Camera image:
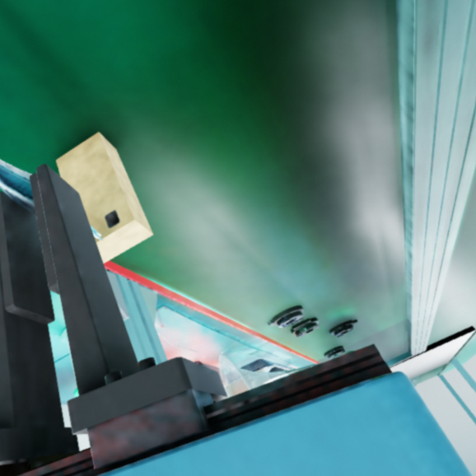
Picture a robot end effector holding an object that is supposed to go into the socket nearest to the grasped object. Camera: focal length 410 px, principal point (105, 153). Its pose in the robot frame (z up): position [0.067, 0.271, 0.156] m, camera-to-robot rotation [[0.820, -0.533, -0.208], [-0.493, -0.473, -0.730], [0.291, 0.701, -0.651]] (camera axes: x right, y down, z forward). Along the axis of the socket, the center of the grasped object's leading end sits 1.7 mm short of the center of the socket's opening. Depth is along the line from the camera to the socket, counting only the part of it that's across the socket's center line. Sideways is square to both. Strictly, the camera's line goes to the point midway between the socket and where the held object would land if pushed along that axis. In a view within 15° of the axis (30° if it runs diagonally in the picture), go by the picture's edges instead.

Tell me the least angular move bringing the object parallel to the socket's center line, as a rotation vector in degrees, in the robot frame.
[-5, 0, 3]

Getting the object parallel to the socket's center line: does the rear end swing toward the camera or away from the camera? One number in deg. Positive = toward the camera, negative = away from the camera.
-6

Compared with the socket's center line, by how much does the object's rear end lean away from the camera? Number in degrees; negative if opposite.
-6

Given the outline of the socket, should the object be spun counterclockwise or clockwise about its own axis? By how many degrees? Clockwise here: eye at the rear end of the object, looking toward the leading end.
Unclear from this view: probably between 14 degrees clockwise and 18 degrees counterclockwise. I'd look again from closer, or from another side.

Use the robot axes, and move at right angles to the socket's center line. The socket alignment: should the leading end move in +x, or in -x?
+x

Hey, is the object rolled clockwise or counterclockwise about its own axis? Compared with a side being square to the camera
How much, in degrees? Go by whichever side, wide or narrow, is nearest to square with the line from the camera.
Hard to tell from this view: probably between 64 degrees clockwise and 31 degrees clockwise. A closer look or another angle would help.

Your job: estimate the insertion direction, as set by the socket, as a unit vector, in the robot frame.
[0.00, -1.00, 0.00]

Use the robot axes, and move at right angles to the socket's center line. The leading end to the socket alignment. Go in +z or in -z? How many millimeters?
-z, 6.8 mm

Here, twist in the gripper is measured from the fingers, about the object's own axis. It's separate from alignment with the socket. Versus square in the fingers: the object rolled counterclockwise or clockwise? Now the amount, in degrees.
Hard to tell from this view: somewhere between 21 degrees clockwise and 12 degrees counterclockwise. I'd look again from closer, or from another side.

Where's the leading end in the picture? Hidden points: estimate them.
(101, 237)

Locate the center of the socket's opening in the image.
(112, 219)

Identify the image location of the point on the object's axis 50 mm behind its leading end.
(44, 200)

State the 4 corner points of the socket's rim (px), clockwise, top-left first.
(104, 216), (115, 210), (119, 221), (109, 228)

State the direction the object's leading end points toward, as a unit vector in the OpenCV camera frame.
[0.42, 0.44, 0.80]

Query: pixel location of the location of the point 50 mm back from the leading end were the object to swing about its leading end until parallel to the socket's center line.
(36, 195)

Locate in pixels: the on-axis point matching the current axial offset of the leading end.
(110, 217)

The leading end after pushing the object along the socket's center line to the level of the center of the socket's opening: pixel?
(103, 238)
